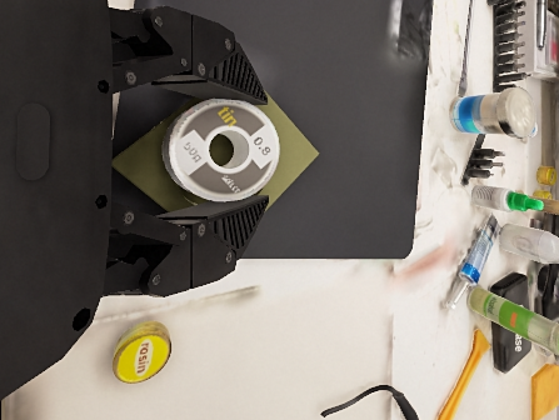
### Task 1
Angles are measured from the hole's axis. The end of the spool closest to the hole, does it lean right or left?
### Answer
It leans left.
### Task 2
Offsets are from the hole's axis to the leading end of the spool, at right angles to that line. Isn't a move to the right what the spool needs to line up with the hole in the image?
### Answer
Yes
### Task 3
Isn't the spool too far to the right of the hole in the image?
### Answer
No
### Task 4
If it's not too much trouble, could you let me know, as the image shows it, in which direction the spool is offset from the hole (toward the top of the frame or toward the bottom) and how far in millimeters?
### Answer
Toward the top of the frame, 10 mm
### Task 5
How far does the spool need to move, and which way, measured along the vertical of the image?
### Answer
10 mm toward the bottom
